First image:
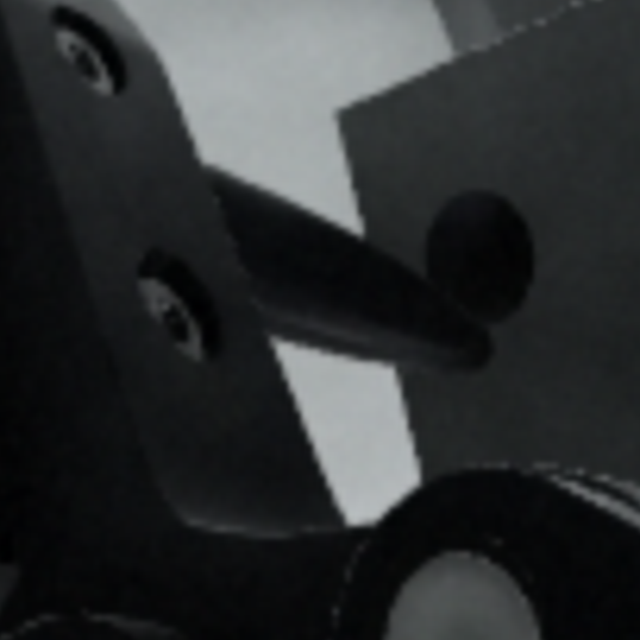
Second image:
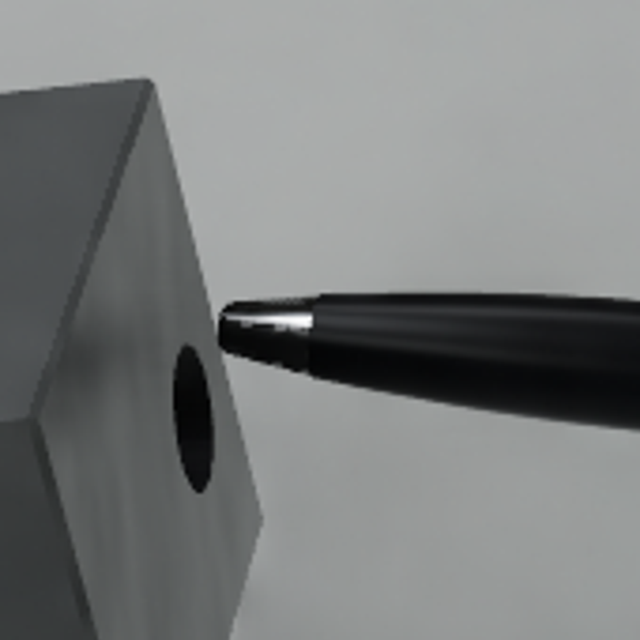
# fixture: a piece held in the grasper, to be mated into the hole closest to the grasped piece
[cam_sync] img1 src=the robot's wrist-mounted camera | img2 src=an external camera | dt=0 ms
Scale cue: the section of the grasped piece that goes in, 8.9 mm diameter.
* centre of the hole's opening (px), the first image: (478, 257)
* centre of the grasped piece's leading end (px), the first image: (477, 348)
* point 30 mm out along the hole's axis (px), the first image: (248, 239)
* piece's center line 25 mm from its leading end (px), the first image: (297, 275)
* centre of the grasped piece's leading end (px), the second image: (221, 327)
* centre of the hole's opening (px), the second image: (193, 418)
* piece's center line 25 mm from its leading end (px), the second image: (580, 361)
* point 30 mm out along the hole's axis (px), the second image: (620, 379)
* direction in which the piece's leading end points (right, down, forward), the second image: [-0.95, -0.10, 0.29]
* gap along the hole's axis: 3.5 mm
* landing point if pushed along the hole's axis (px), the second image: (172, 331)
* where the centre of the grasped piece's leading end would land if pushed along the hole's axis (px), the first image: (500, 349)

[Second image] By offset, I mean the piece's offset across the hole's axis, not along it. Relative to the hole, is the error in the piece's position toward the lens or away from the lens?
Toward the lens

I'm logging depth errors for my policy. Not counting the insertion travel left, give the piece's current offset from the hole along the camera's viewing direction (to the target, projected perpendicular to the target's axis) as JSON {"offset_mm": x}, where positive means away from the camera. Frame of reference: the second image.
{"offset_mm": -3.5}

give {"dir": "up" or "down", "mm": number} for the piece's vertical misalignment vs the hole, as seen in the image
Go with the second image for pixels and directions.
{"dir": "up", "mm": 6.1}

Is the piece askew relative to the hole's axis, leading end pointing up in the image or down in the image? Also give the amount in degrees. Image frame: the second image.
up, 11°

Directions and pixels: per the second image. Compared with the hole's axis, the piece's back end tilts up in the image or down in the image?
down
